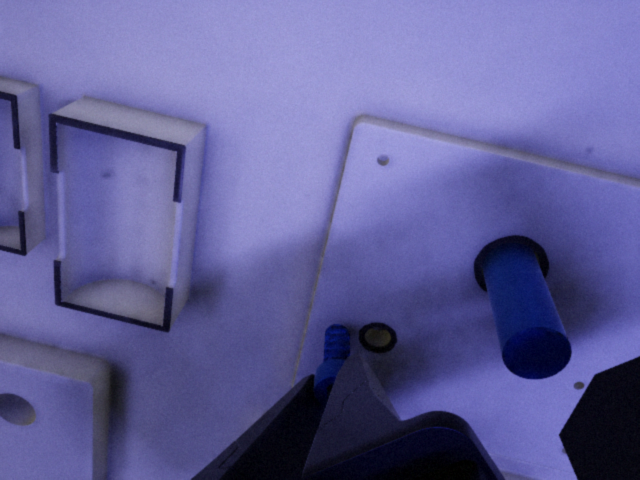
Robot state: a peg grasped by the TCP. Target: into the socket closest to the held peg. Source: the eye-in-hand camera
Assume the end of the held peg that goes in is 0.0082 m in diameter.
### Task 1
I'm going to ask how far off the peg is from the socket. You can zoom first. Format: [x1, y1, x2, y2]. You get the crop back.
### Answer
[250, 280, 400, 430]
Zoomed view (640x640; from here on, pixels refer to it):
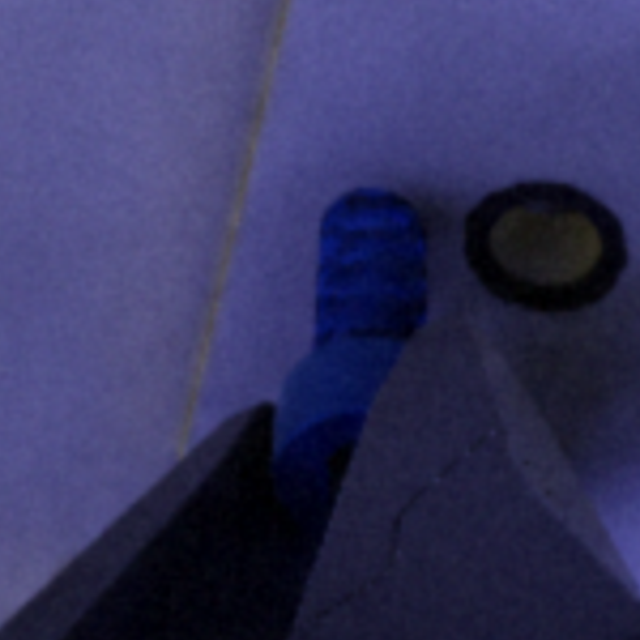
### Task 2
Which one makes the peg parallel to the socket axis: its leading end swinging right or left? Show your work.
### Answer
Leading end at (373, 231)
20 mm back along its center line: (368, 402)
If it were straight, that would be at (343, 405)
The difference has a component of 24.8 px right
At about 14.27 px/mm, that's 24.8 / 14.27 = 1.7 mm
Its rear end leans asin(1.7 / 20) = 5° that way, so its leading end points left
Final answer: Right
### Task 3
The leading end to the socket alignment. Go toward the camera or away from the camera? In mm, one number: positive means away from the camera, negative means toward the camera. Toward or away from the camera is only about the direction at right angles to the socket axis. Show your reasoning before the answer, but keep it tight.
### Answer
Leading end at (373, 231), socket at (544, 247)
Gap along the axis ≈ 3.7 mm
Pushed straight in, it lands at (377, 203)
Its miss has a component of 21.9 px toward the camera
Scale that way ≈ 10.23 px/mm
Offset = 21.9 / 10.23 = 2.1 mm
Final answer: 2.1
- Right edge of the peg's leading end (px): (426, 235)
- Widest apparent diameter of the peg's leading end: 107 px
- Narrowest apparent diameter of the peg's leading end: 87 px
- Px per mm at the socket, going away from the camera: 10.2
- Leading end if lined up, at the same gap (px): (542, 276)
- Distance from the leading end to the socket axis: 13.6 mm
